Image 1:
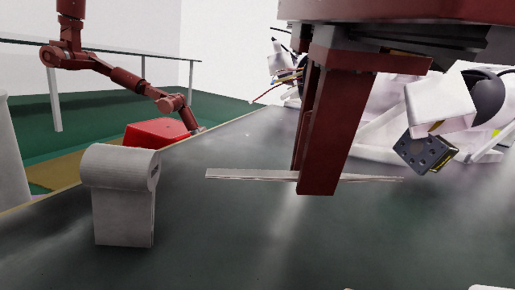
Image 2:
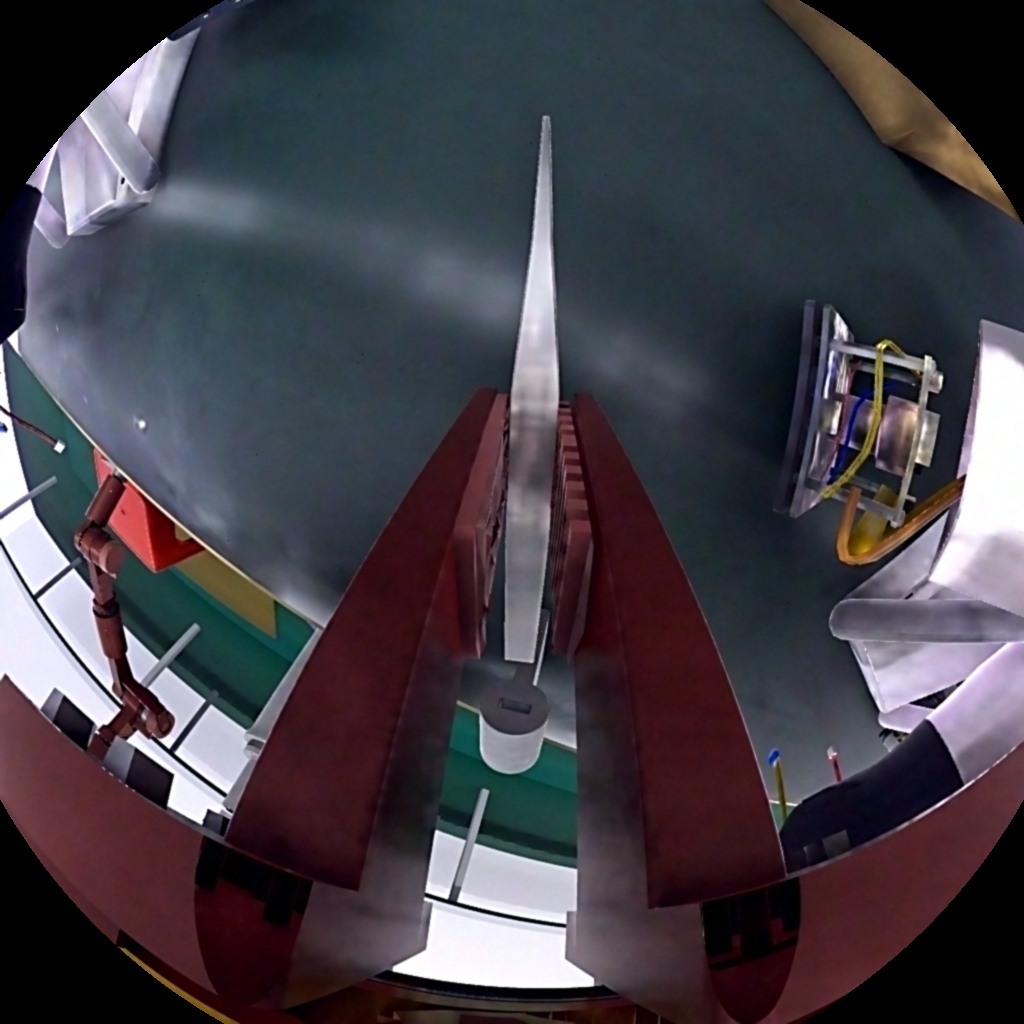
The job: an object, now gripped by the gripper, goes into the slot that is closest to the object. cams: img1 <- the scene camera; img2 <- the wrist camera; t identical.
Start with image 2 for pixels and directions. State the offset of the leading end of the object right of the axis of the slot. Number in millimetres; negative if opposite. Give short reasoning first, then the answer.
Leading end at [519, 658], slot at [514, 706]
Gap along the axis ≈ 28.9 mm
Pushed straight in, it lands at [513, 710]
Its miss has a component of 0.6 px left
Scale that way ≈ 2.94 px/mm
Offset = 0.6 / 2.94 = 0.2 mm
Final answer: -0.2

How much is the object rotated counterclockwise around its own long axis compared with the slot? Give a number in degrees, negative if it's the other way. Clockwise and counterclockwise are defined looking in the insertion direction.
8

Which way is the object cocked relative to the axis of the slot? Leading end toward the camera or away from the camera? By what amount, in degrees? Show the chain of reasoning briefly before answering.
If it were straight, the object would be seen about 40° from end-on
It's seen about 35° from end-on
Its back end leans 40 - 35 = 5° toward the camera, so its leading end points away from the camera
Final answer: 5° away

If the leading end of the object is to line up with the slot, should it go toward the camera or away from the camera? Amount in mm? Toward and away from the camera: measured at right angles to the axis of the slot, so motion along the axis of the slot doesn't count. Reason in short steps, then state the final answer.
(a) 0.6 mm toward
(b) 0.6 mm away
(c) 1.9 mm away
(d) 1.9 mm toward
Image 2: leading end at [519, 658], slot at [514, 706]
Image 1: leading end at [206, 173], slot at [154, 170]
Let g be the gap along the axis, d the offset away from image 2's camera, and s the offset to the right in image 2
s ≈ -0.2 mm
In image 2 it looks 14.0 mm out along the axis: 0.54 g + 0.84 d = 14.0
In image 1 it looks 27.5 mm out along the axis: 0.96 g + 0.16 d - 0.22 s = 27.5
Solving: g = 28.9 mm, d = -1.9 mm
Final answer: c

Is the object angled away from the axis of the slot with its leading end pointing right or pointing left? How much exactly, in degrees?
1° right

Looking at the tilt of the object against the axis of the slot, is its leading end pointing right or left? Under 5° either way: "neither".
neither

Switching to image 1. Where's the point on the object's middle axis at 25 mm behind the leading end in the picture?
[248, 174]

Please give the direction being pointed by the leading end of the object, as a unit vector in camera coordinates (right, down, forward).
[-0.99, -0.05, -0.10]

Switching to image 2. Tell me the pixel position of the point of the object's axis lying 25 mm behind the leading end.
[524, 599]

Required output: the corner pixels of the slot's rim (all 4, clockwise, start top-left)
[501, 698], [530, 705], [528, 714], [498, 706]

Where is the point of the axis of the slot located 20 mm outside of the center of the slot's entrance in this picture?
[518, 671]

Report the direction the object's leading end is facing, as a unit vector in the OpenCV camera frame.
[-0.03, 0.83, 0.56]

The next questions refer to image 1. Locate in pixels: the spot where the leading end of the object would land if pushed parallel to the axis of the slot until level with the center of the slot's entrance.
[154, 167]

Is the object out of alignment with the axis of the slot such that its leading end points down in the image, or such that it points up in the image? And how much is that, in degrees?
4° down

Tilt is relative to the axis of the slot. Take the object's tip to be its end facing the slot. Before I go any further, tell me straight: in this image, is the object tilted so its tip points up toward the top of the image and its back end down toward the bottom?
No
